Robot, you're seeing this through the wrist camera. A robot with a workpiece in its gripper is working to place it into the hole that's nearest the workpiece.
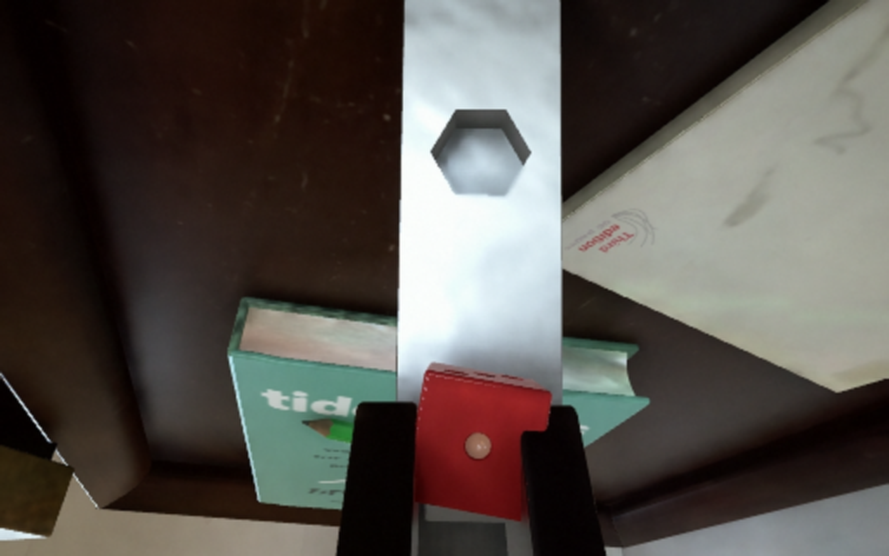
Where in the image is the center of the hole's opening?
(478, 467)
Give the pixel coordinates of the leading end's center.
(473, 423)
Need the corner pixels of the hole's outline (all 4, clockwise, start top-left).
(426, 412), (531, 414), (531, 523), (424, 521)
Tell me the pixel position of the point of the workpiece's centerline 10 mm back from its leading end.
(476, 438)
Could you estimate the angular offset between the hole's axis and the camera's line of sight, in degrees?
13°
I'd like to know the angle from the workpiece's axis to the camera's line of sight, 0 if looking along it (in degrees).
10°
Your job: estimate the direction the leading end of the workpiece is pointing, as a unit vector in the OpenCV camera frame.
[0.01, 0.08, 1.00]
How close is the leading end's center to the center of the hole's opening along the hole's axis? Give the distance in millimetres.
Unclear when looking along the axis: about 0 to 11 mm. A side view would settle it.
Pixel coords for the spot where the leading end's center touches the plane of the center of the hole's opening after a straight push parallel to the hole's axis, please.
(471, 415)
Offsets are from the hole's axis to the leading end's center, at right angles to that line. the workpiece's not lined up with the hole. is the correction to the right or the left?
to the right
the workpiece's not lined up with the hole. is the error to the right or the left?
to the left
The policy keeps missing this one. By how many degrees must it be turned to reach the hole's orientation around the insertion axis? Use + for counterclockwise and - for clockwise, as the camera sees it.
9°
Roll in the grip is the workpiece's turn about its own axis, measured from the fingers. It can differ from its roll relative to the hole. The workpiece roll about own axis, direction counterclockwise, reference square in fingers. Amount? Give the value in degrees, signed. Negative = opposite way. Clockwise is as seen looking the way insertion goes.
-10
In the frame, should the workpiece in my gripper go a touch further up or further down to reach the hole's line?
down
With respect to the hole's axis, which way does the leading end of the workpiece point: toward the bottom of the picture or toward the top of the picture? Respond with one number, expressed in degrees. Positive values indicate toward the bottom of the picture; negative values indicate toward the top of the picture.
0
